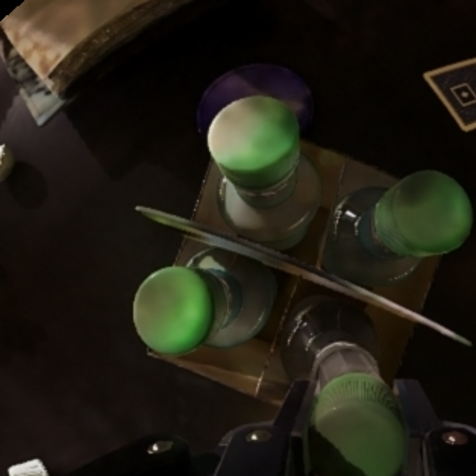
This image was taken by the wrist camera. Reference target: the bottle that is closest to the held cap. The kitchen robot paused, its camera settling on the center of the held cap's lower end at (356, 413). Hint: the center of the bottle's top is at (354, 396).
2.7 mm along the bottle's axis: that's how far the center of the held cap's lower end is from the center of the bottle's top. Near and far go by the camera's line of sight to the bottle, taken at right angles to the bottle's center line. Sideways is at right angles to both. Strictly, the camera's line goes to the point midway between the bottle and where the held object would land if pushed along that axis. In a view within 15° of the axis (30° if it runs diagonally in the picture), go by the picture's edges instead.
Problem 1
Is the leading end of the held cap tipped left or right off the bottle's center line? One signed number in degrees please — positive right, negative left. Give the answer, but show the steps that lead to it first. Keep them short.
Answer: Leading end at (356, 413)
20 mm back along its center line: (357, 445)
If it were straight, that would be at (371, 444)
The difference has a component of 13.4 px left
At about 4.11 px/mm, that's 13.4 / 4.11 = 3.3 mm
Its tail end leans asin(3.3 / 20) = 9° that way, so its leading end points right
Final answer: +9
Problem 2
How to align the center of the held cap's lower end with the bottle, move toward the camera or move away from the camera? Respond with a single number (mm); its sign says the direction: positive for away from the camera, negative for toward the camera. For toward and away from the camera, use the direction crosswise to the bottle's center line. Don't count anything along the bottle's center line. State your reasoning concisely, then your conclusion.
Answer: Leading end at (356, 413), bottle at (354, 396)
Gap along the axis ≈ 2.7 mm
Pushed straight on, it lands at (355, 409)
Its miss has a component of 12.2 px away from the camera
Scale that way ≈ 3.07 px/mm
Offset = 12.2 / 3.07 = 4.0 mm
Final answer: -4.0
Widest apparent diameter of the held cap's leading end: 84 px
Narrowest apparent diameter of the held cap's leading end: 77 px
